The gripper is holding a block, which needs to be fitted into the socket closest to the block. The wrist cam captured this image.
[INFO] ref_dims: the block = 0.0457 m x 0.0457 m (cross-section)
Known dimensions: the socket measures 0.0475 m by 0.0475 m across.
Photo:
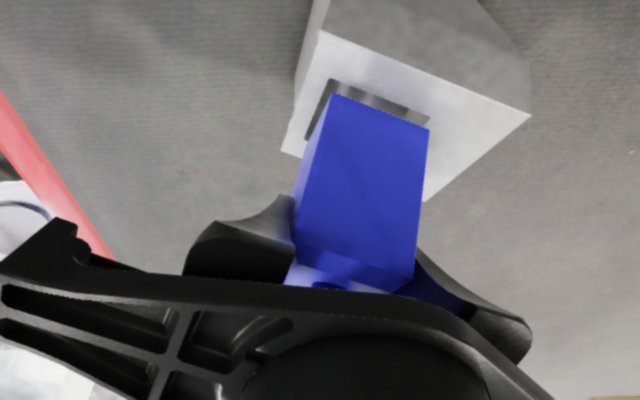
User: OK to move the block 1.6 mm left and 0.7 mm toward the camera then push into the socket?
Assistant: Yes. It's already straight, so go ahead.
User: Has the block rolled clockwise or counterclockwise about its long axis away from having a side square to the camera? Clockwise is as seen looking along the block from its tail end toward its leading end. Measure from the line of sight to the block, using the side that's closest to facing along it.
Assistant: clockwise
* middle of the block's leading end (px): [363, 136]
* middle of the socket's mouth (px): [361, 129]
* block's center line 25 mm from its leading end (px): [353, 180]
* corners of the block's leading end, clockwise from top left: [334, 89], [429, 126], [385, 173], [307, 145]
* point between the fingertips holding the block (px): [336, 229]
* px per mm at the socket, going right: 2.1
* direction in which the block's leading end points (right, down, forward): [0.22, -0.86, 0.46]
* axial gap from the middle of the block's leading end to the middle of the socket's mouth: 3.5 mm
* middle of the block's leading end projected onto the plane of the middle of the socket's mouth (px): [364, 131]
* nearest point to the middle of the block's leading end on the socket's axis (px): [360, 135]
